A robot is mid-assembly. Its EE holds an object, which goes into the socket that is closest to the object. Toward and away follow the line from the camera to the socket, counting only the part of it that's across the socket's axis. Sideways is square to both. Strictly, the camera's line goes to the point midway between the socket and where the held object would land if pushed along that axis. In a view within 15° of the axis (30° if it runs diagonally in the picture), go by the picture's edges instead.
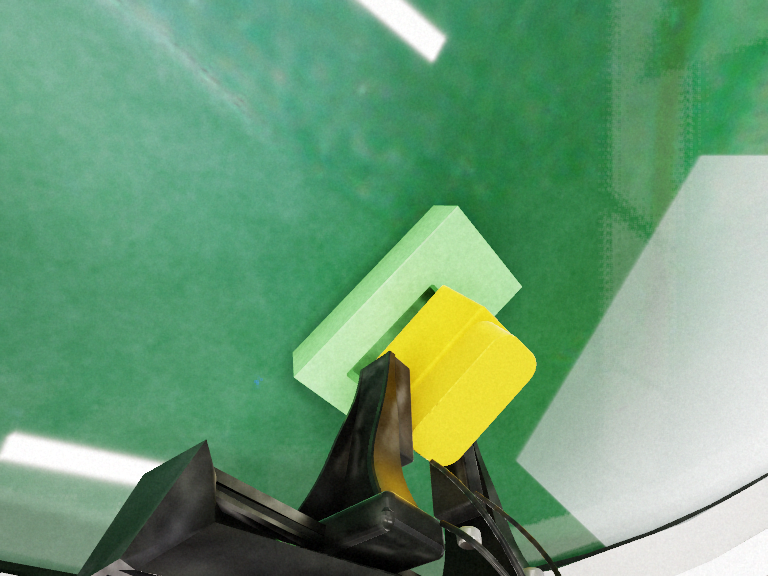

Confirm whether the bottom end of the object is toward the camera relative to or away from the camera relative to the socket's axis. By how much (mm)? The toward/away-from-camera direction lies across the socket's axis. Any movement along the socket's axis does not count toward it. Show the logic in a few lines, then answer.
Leading end at (422, 345), socket at (410, 348)
Gap along the axis ≈ 6.7 mm
Pushed straight in, it lands at (417, 340)
Its miss has a component of 0.4 px toward the camera
Scale that way ≈ 1.55 px/mm
Offset = 0.4 / 1.55 = 0.3 mm
=> Toward, 0.3 mm

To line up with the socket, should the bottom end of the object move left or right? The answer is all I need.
Left

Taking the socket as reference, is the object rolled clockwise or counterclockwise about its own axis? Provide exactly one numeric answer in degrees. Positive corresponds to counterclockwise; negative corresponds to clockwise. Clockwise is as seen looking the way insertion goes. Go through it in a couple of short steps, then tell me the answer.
Across its leading end, its midline runs from (383, 389) to (461, 301)
Matched to the socket, that would run from (381, 388) to (463, 303)
So it's rolled about 2° counterclockwise
=> 2

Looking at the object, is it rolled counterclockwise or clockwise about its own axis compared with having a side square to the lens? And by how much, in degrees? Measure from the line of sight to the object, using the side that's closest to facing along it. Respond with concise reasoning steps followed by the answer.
Across its leading end, its midline runs from (383, 389) to (461, 301)
Square to the camera, that would run from (379, 386) to (464, 305)
So it's rolled about 6° counterclockwise
=> Counterclockwise, 6°
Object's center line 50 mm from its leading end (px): (469, 396)
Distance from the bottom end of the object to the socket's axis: 5.9 mm
